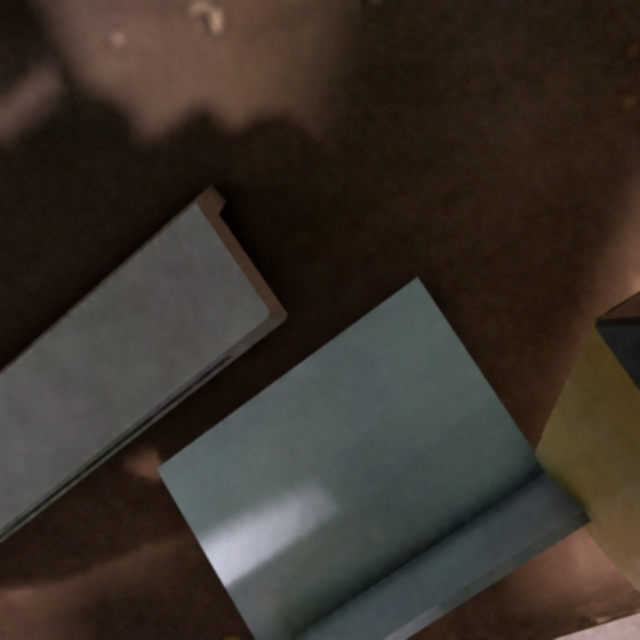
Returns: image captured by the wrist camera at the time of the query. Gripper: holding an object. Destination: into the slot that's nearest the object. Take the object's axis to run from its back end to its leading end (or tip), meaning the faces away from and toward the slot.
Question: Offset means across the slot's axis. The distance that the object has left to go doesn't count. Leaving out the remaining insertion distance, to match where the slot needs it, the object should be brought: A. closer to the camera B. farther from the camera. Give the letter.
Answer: B
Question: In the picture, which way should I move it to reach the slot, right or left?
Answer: left
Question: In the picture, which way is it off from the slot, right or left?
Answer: right
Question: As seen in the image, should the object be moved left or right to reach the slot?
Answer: Left
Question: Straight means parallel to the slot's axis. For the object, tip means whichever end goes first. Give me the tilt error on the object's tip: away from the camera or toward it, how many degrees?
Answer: Toward the camera, 5°
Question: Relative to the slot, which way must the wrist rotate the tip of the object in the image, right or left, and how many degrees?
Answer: Right, 2 degrees
